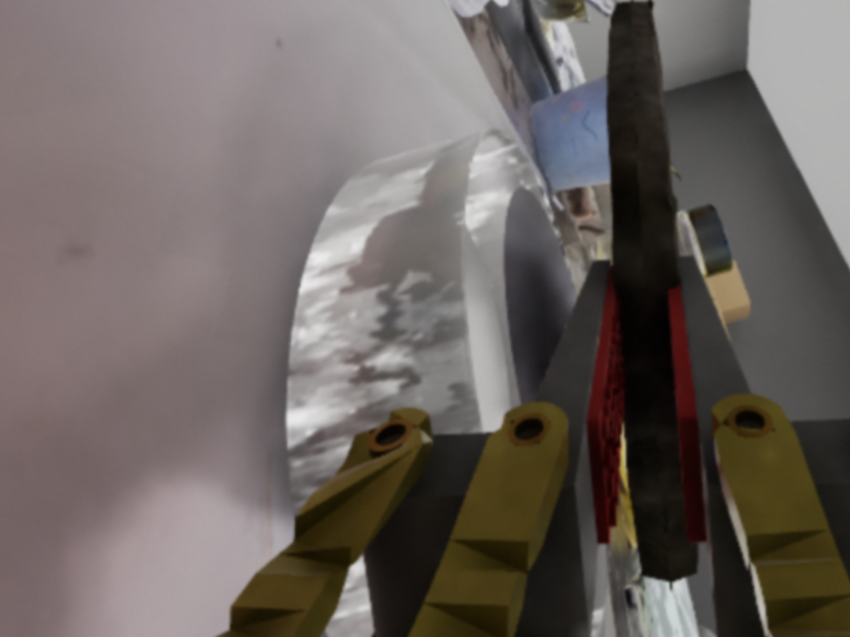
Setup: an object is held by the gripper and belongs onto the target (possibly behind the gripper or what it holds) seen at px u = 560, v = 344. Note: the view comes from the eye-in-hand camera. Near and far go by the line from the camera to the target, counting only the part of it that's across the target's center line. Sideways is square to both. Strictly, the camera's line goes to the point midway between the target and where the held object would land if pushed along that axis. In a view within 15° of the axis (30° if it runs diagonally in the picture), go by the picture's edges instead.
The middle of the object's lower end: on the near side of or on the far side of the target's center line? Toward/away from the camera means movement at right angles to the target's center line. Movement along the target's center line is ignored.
Near side
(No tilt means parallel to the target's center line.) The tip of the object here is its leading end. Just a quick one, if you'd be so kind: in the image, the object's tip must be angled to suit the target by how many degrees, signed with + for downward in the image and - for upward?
+11.9°
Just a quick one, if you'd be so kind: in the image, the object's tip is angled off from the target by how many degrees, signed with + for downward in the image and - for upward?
-11.9°
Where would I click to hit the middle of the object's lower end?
(628, 259)
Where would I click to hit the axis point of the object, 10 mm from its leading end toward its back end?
(652, 258)
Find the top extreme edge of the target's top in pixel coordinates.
(528, 188)
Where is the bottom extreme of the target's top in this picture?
(598, 538)
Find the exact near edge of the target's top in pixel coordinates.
(515, 370)
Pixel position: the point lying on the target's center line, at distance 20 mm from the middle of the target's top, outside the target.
(605, 331)
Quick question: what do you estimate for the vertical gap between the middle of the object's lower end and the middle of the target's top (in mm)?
37.5 mm
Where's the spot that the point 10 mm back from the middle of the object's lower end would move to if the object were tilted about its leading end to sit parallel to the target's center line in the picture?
(651, 253)
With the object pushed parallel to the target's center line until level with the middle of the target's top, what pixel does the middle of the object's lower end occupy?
(542, 284)
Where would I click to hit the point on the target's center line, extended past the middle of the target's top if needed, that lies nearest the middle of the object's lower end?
(645, 319)
